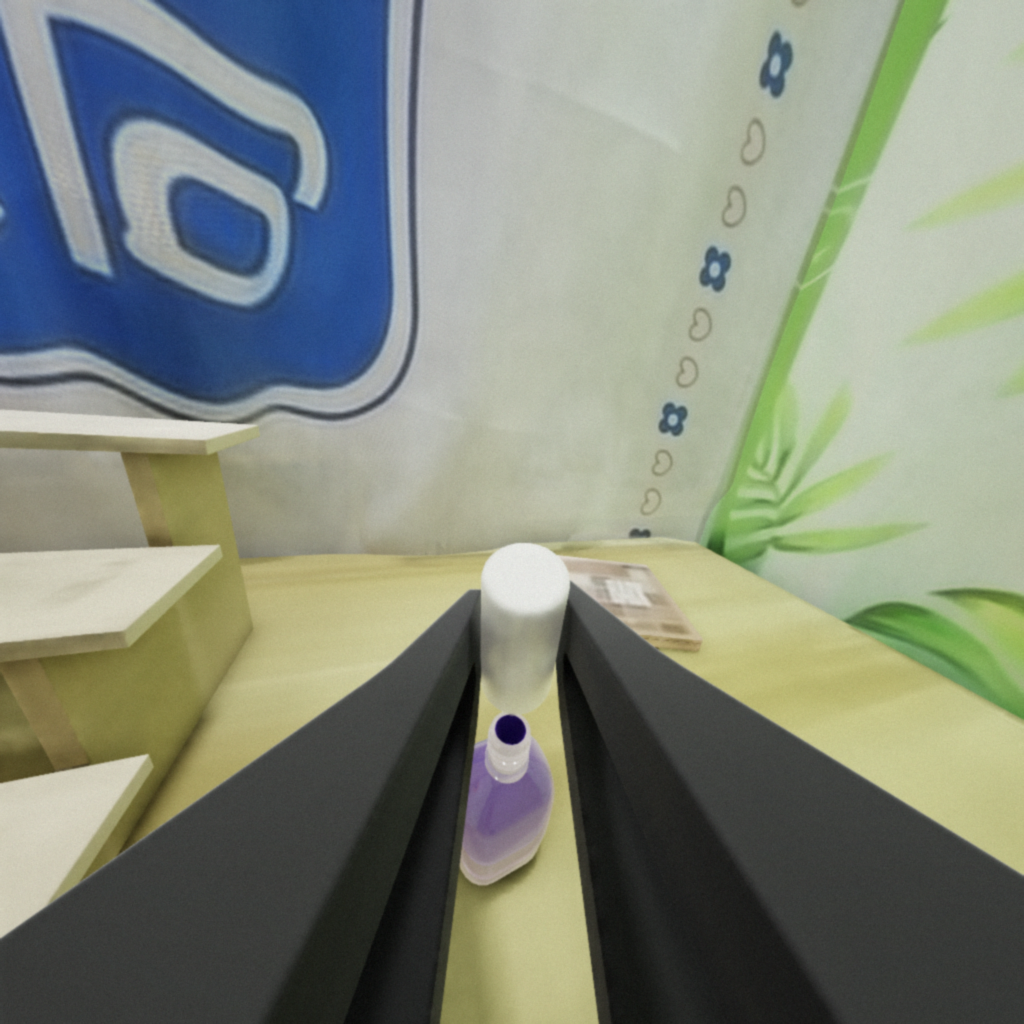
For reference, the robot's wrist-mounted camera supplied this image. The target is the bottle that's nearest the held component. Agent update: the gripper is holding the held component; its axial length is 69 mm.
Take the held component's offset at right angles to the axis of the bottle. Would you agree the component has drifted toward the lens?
No

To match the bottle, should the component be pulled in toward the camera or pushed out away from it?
Pulled in

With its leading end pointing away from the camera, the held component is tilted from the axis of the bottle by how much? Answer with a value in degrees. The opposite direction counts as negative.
+24

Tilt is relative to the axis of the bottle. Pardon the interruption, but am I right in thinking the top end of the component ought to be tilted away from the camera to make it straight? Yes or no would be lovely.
Yes
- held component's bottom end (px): [512, 710]
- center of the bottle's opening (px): [510, 728]
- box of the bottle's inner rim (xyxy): [495, 714, 525, 744]
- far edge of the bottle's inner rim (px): [512, 714]
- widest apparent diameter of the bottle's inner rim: 31 px
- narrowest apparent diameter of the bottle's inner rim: 28 px
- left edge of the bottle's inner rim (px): [495, 725]
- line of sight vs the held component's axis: 16°
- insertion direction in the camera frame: [-0.10, 0.94, 0.33]
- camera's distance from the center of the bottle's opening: 11.5 cm
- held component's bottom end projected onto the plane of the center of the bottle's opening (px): [511, 718]
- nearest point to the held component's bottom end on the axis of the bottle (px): [511, 720]
